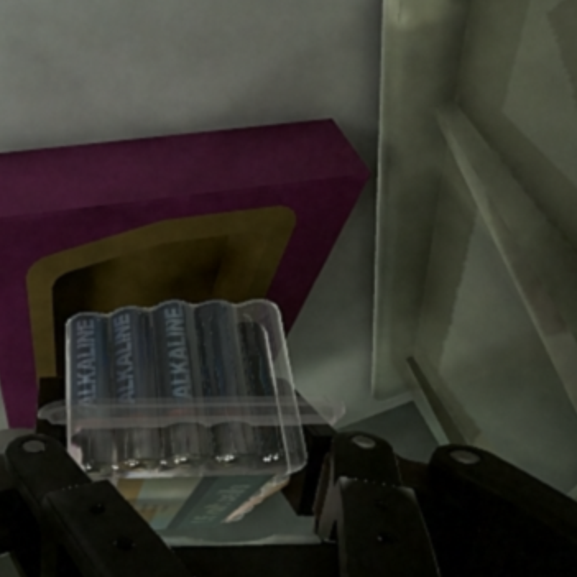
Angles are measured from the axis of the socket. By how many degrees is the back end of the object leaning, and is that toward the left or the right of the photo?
12°, toward the left.
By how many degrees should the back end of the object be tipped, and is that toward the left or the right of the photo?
12°, toward the right.
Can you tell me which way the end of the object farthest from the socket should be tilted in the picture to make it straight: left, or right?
Right
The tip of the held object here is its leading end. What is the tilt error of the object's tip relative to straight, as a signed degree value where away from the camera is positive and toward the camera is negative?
-4°
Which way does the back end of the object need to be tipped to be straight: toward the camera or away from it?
The back end needs to be tipped toward the camera.
